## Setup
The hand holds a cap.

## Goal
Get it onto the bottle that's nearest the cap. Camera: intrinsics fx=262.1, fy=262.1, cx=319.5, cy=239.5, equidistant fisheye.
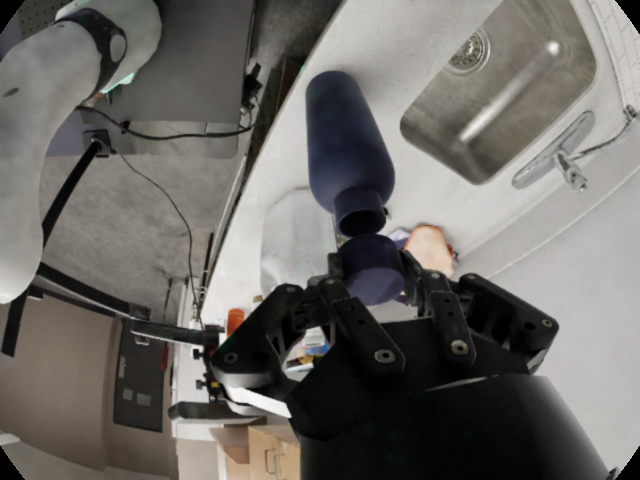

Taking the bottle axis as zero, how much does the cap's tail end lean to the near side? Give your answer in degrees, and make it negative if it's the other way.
12
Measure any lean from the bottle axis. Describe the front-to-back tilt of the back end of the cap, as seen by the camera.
Leaning toward the camera
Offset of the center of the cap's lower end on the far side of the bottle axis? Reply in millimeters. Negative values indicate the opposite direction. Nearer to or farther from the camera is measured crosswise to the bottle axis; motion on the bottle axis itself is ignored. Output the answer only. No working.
2
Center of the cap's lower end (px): (367, 255)
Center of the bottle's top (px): (361, 224)
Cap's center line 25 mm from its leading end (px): (372, 286)
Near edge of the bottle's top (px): (358, 208)
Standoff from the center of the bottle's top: 25 mm
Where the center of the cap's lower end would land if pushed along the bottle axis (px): (361, 225)
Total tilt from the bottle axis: 12°
